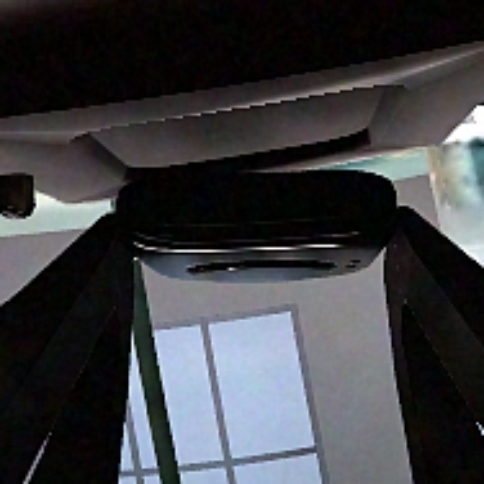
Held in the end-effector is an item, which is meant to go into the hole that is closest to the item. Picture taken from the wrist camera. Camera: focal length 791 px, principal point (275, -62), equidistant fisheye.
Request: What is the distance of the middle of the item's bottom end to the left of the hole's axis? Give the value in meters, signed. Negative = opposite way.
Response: -0.0006
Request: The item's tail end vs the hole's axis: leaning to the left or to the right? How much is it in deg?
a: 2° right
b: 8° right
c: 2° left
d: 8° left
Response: d
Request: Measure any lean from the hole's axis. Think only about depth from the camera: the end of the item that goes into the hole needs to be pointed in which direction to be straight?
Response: Toward the camera
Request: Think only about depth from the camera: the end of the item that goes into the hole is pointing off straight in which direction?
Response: Away from the camera
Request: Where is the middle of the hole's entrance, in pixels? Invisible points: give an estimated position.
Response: (245, 146)
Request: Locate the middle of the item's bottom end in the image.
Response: (258, 203)
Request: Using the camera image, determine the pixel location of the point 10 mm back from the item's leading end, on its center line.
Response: (260, 266)
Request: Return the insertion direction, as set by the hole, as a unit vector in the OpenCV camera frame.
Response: [-0.17, -0.89, 0.43]
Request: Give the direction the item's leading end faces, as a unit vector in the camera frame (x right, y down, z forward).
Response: [-0.04, -0.86, 0.51]
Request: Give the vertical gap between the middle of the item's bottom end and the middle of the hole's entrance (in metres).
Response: 0.0097 m
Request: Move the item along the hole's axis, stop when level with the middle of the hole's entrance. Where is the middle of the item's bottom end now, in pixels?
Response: (248, 143)
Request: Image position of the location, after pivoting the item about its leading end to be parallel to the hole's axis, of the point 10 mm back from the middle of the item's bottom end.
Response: (269, 266)
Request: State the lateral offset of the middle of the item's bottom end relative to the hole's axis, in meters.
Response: 0.0015 m
